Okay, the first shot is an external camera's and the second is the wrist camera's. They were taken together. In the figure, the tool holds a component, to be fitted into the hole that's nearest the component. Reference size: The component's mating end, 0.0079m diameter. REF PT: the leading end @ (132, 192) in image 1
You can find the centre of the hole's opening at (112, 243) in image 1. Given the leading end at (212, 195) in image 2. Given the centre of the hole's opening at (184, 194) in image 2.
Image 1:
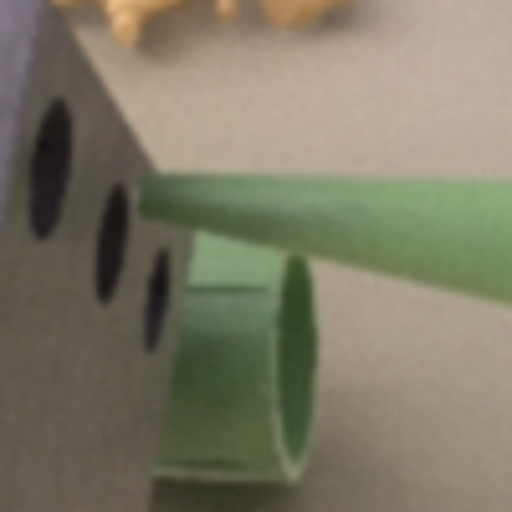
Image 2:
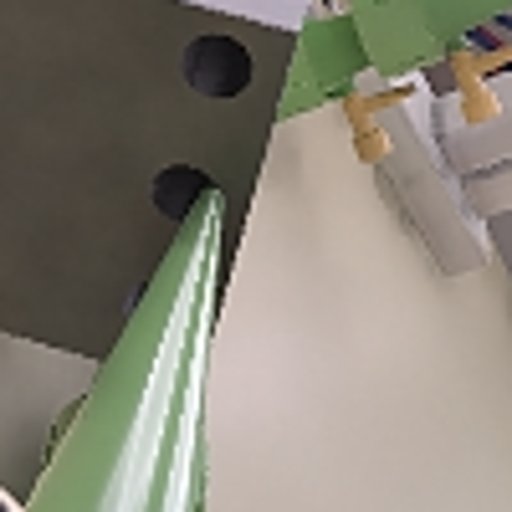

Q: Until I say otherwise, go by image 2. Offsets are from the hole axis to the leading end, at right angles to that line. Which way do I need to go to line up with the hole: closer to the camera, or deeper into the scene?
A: Deeper into the scene.

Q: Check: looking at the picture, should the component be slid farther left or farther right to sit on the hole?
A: Farther left
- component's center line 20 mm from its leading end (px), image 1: (370, 225)
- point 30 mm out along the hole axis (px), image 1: (471, 293)
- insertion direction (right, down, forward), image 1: [-0.97, -0.12, 0.22]
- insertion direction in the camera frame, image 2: [0.20, -0.40, 0.89]
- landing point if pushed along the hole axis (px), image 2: (213, 190)
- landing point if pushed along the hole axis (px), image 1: (116, 190)
